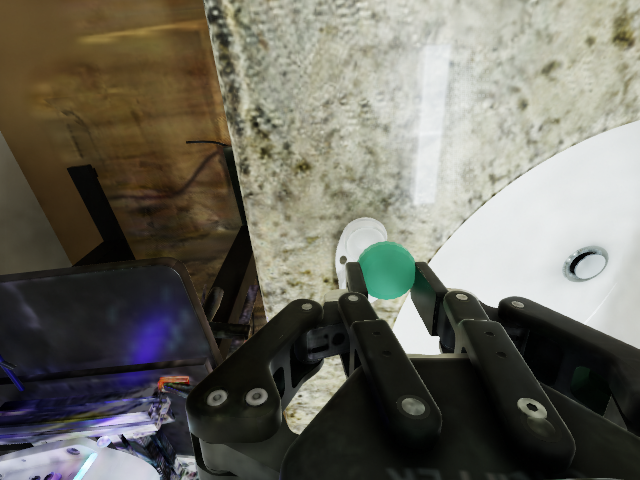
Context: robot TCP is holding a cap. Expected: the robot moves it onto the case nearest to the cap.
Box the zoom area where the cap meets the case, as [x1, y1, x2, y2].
[310, 200, 420, 310]
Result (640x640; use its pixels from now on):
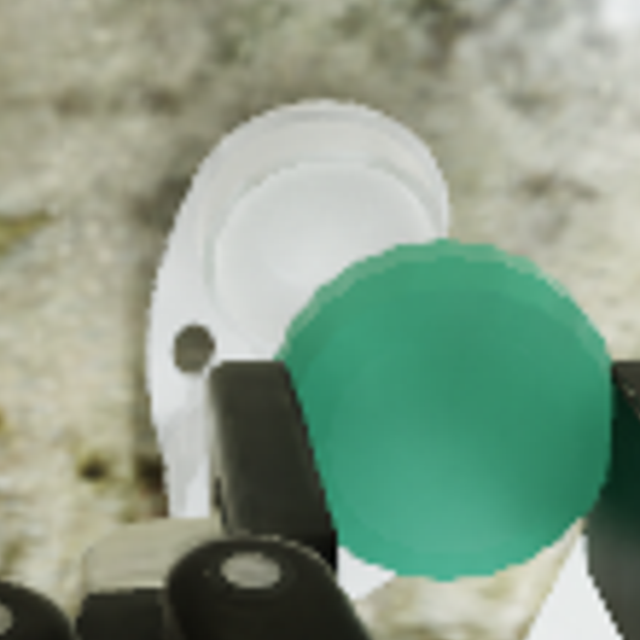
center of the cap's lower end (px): (437, 398)
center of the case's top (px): (325, 260)
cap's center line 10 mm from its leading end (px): (451, 443)
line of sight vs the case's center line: 30°
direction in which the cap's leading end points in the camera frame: [0.07, -0.31, 0.95]
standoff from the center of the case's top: 29.8 mm
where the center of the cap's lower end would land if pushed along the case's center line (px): (384, 246)
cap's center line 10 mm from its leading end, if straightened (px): (458, 460)

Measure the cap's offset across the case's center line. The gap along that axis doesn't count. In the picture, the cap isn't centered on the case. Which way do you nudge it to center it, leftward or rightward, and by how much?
Leftward, 6.5 mm

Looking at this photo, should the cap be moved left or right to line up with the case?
It should be moved left.

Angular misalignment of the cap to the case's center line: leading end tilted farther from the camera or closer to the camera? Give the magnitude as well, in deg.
farther, 11°
